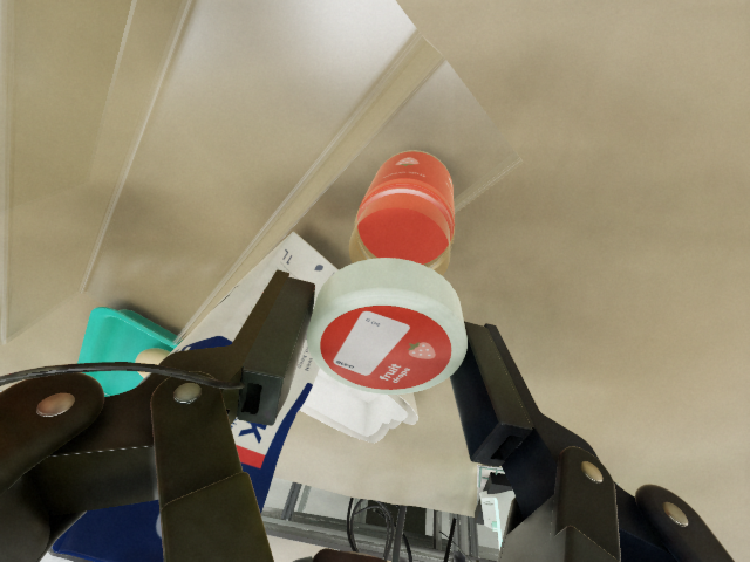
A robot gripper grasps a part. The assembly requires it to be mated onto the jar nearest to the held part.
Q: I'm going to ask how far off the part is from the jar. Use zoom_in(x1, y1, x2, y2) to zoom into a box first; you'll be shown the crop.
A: zoom_in(240, 170, 490, 420)
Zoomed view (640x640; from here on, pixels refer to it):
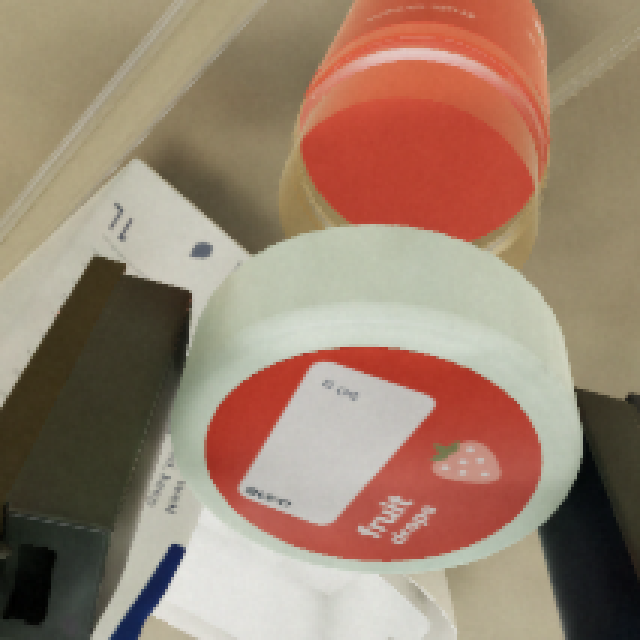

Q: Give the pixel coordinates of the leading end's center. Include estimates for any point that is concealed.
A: (376, 373)

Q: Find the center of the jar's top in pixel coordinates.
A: (405, 218)

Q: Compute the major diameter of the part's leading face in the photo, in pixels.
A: 372 px

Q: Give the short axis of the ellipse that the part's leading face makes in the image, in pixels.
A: 263 px

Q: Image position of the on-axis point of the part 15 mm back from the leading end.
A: (373, 452)

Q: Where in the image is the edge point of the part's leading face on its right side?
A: (558, 396)

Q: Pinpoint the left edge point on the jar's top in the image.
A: (277, 194)

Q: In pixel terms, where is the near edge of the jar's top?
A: (428, 99)

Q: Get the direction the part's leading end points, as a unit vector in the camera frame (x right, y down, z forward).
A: [0.06, -0.63, 0.78]

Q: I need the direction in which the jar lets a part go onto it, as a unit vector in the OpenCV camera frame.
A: [0.17, -0.61, 0.77]

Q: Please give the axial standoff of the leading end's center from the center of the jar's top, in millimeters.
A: 36 mm

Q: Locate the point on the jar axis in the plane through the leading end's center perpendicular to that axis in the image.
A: (378, 352)

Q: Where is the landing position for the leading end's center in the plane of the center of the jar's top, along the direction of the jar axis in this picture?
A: (403, 238)

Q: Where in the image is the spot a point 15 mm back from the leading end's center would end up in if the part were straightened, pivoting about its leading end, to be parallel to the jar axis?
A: (361, 450)

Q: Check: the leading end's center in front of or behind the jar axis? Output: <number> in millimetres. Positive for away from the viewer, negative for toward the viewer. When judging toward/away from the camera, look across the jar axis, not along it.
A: +4

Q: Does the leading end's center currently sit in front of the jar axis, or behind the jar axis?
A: Behind

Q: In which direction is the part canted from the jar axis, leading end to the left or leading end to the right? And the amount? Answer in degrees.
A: Left, 6.1 degrees

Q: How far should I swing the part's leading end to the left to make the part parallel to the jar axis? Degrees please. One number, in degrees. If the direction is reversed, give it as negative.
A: -6.1

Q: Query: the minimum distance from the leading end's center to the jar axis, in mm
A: 4 mm
